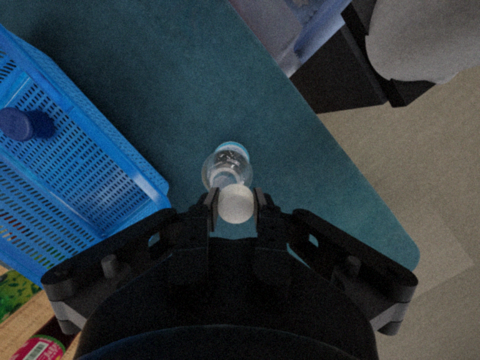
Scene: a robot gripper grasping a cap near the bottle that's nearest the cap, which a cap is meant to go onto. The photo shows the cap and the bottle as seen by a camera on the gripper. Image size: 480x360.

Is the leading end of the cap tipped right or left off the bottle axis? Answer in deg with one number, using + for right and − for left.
-1
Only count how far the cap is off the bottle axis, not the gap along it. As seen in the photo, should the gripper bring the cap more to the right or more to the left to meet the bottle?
It should bring it more to the left.
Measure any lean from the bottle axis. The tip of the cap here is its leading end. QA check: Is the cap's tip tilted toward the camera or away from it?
The tip is tilted 7° toward the camera.
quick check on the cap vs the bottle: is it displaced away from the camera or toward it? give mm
away from the camera, 4.2 mm
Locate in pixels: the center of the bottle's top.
(223, 188)
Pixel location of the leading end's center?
(236, 199)
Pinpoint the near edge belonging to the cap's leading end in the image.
(238, 183)
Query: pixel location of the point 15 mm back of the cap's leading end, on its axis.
(235, 208)
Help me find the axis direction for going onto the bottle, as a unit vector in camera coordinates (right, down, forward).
[0.00, -0.30, 0.95]
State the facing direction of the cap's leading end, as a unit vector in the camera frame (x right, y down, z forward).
[0.00, -0.42, 0.91]
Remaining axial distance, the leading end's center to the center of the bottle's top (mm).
Hard to tell at this size: roughly 6 to 24 mm. A closer look would settle it.
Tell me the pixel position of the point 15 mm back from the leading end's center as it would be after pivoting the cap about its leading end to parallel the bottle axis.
(235, 206)
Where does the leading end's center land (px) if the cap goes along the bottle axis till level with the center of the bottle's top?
(236, 194)
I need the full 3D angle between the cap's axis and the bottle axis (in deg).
8°
